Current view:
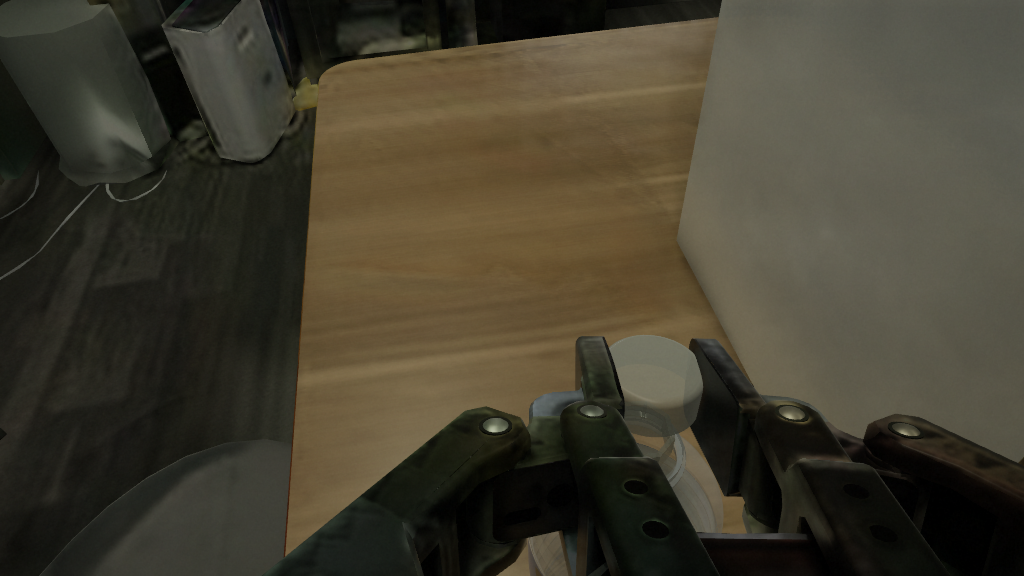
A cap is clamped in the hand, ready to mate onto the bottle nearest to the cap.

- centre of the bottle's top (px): [639, 428]
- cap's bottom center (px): [647, 398]
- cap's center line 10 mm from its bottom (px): [652, 369]
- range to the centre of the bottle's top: 19.3 cm
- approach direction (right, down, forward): [0.04, 0.70, 0.71]
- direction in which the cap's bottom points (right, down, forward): [0.00, 0.80, 0.59]
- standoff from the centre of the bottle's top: 23.8 mm
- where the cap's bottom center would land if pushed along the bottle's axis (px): [638, 448]
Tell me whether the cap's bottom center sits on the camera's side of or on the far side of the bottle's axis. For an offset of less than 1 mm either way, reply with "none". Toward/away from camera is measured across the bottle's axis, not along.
camera's side
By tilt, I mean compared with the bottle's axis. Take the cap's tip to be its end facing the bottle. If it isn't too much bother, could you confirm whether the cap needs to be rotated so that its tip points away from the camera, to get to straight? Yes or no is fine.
Yes
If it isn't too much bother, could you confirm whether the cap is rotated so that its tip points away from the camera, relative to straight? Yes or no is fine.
No
